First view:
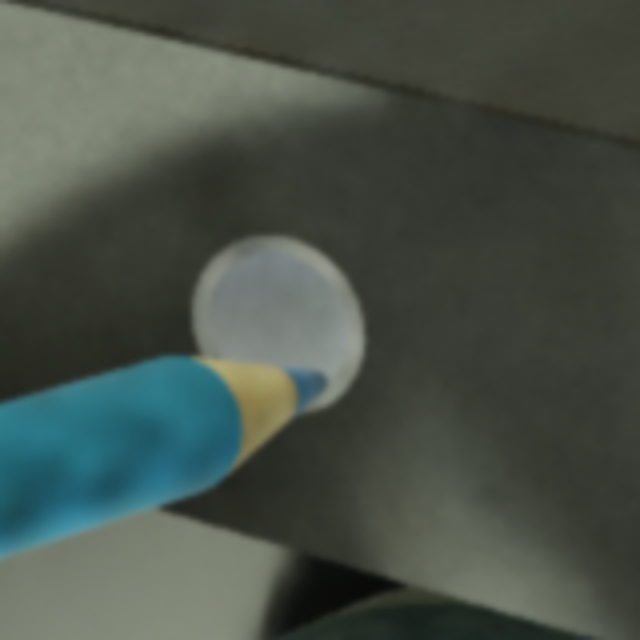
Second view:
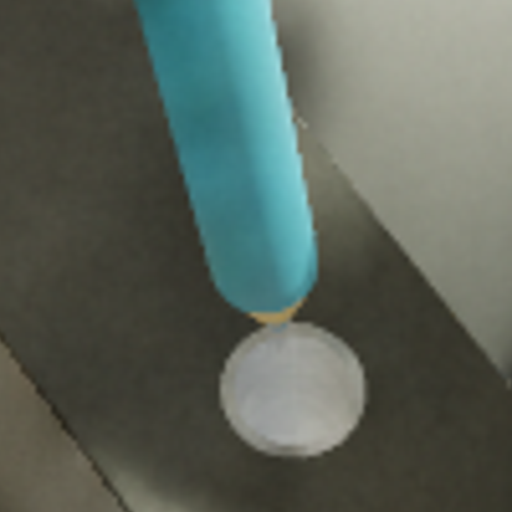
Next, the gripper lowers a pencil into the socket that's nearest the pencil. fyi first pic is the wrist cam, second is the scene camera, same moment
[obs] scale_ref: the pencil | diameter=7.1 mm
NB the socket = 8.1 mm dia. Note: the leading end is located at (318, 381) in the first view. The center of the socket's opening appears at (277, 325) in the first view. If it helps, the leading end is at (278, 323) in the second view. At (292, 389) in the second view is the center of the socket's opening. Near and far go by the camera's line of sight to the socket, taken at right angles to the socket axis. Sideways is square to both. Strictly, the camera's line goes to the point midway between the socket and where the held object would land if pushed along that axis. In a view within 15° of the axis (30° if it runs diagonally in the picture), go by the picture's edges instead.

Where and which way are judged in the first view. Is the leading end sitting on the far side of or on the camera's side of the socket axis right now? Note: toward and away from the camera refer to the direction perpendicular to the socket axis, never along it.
camera's side
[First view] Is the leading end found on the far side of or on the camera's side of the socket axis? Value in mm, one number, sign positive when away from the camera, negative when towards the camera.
-1.7
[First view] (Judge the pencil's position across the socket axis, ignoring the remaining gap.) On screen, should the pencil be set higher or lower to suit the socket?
higher
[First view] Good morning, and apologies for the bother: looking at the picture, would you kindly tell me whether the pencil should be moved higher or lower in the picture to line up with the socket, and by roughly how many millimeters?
Higher, by 3.7 mm
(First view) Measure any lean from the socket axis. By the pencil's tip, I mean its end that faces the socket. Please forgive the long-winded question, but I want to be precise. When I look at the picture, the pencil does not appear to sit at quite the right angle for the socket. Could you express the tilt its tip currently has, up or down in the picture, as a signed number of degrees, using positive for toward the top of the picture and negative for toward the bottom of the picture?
-8°
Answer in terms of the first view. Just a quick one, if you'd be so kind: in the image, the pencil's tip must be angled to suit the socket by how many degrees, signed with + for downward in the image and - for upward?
-8°
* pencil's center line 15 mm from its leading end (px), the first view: (175, 426)
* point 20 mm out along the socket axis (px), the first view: (98, 434)
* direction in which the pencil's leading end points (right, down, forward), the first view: [0.66, -0.18, 0.73]
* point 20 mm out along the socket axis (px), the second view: (293, 272)
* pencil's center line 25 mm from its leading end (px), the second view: (252, 214)
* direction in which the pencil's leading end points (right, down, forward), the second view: [0.16, 0.35, 0.93]
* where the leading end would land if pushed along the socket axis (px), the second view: (278, 337)
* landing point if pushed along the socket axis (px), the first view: (338, 368)
